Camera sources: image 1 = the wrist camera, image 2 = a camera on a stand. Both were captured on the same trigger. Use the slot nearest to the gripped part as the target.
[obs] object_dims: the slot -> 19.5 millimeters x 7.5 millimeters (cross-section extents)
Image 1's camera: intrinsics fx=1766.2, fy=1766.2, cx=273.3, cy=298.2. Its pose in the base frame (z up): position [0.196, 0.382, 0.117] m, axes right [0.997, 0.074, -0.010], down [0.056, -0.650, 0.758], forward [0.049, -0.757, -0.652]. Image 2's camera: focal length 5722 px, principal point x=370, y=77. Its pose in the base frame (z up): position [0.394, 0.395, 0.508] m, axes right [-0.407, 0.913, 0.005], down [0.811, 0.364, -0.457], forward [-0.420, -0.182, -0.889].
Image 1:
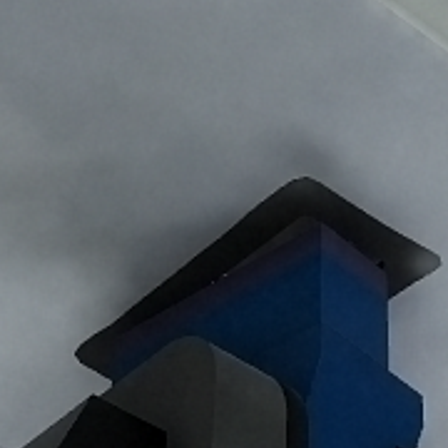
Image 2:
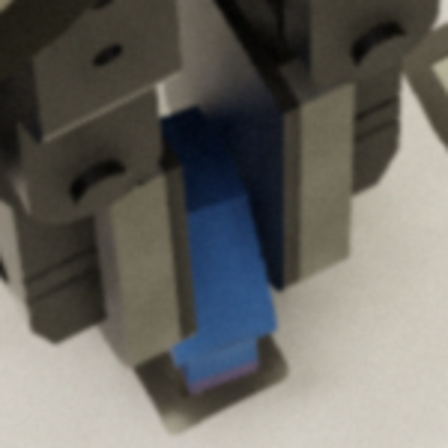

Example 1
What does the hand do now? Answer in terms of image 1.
Turn the gripped part 7° counterclockwise, as seen from its back end. Move the gripped part 2 mm away from the camera. Then guide it straight in.
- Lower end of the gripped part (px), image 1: x=248, y=306
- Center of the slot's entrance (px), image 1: x=248, y=311
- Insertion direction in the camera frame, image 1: [0.01, -0.76, 0.65]
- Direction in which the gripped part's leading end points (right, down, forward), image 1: [0.03, -0.77, 0.64]
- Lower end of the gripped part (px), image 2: x=188, y=297
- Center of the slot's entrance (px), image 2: x=168, y=296
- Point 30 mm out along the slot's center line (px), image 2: x=159, y=147
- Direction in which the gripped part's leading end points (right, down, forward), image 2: [0.01, 0.48, 0.88]
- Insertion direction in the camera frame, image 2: [-0.01, 0.46, 0.89]
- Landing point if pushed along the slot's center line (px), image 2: x=188, y=302
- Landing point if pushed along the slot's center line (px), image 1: x=248, y=292
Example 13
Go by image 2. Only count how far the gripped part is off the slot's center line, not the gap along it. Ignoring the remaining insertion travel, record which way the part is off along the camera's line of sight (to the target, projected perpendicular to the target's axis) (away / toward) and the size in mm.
Toward, 1 mm
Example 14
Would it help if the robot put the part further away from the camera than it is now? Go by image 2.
Yes
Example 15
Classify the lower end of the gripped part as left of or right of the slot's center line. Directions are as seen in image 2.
Right
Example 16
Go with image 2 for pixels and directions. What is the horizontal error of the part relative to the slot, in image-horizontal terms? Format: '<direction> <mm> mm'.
right 2 mm
